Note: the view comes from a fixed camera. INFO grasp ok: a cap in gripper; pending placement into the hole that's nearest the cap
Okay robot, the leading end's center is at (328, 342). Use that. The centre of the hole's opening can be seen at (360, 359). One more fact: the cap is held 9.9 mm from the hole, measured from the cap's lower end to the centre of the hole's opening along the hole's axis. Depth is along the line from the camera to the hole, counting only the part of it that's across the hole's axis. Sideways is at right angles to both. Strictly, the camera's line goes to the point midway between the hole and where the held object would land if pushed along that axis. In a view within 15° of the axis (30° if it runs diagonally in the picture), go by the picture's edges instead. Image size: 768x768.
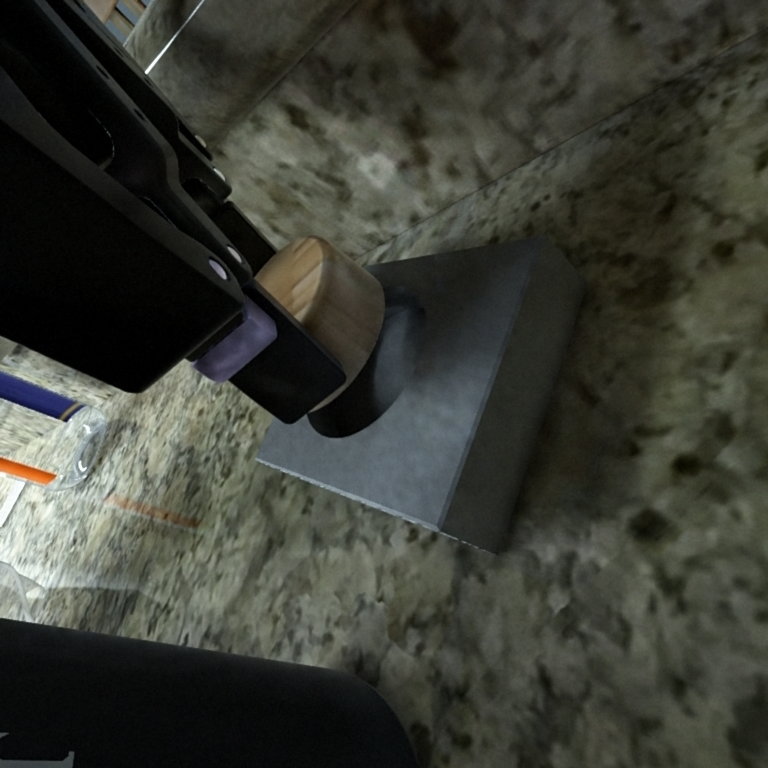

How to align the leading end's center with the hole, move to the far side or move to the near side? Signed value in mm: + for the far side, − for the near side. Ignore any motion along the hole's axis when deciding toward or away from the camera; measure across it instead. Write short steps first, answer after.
Leading end at (328, 342), hole at (360, 359)
Gap along the axis ≈ 9.9 mm
Pushed straight in, it lands at (351, 356)
Its miss has a component of 8.9 px to the far side
Scale that way ≈ 1.68 px/mm
Offset = 8.9 / 1.68 = 5.3 mm
Answer: -5.3
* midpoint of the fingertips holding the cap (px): (304, 349)
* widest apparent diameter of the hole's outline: 170 px
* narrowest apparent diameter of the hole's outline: 94 px
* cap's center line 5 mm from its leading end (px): (316, 334)
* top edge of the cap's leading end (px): (371, 275)
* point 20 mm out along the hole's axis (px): (312, 328)
